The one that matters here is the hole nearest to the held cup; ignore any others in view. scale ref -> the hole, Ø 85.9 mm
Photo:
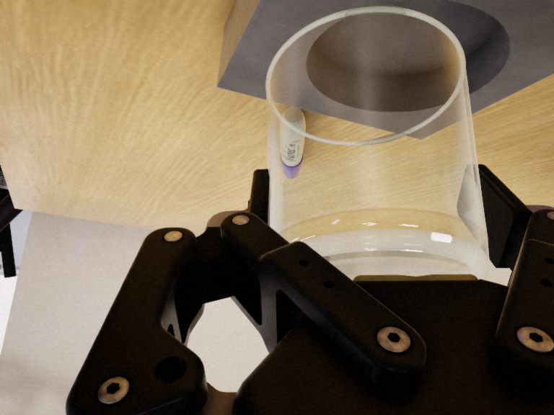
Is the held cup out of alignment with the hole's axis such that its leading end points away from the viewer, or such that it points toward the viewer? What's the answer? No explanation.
away
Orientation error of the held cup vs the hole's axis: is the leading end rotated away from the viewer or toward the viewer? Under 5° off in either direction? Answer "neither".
away
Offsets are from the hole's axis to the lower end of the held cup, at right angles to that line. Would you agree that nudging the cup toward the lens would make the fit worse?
Yes
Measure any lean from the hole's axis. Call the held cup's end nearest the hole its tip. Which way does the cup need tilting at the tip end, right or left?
Right
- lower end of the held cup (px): (362, 86)
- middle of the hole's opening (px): (402, 67)
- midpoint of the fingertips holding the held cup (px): (361, 178)
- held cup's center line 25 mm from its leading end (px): (365, 134)
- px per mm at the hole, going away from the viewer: 1.2
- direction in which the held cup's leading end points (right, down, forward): [0.04, -0.90, 0.43]
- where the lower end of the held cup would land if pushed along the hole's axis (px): (363, 57)
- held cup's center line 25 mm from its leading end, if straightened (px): (360, 140)
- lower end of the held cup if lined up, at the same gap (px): (402, 96)
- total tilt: 12.4°
